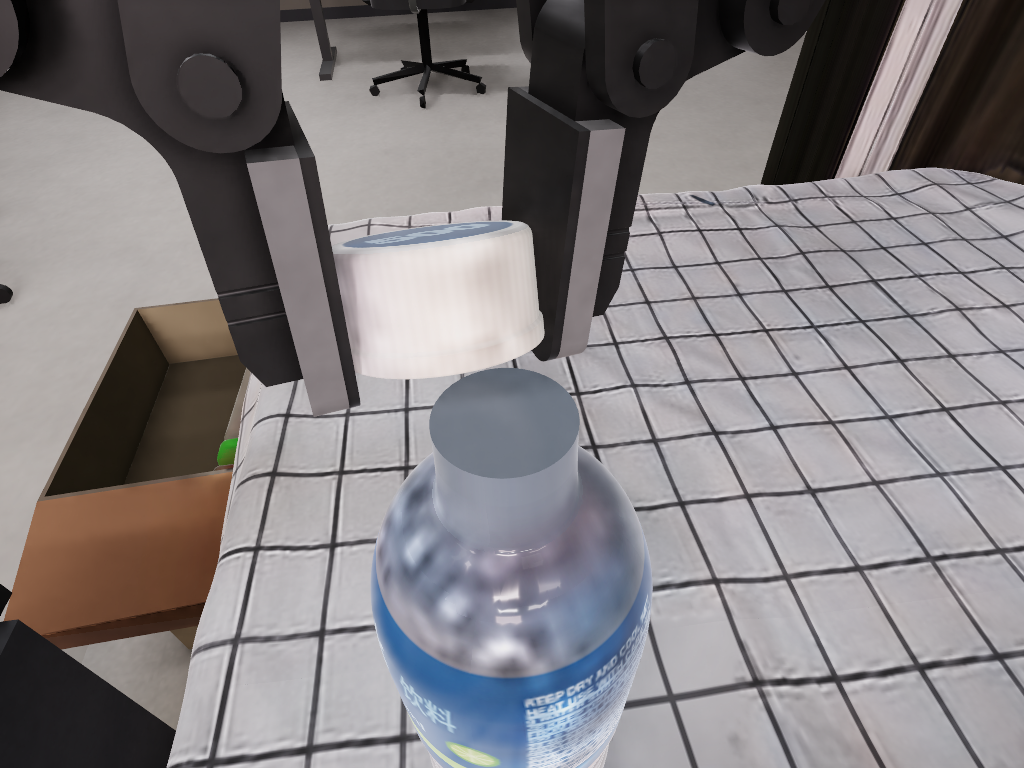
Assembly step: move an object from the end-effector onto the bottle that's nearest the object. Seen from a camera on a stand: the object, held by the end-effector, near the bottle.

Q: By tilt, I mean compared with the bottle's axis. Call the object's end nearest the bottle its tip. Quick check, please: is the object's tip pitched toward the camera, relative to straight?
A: Yes

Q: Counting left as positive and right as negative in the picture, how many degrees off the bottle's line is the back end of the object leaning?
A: 2.5°

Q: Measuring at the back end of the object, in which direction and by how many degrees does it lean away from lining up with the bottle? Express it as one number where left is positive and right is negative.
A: +2.5°

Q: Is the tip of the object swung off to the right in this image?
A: Yes.

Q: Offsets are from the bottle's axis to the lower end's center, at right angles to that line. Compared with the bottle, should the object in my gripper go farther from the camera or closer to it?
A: It should go closer to the camera.

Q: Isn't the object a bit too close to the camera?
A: No

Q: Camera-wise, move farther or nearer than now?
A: Nearer

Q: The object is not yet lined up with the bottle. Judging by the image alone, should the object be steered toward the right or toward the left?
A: Toward the right
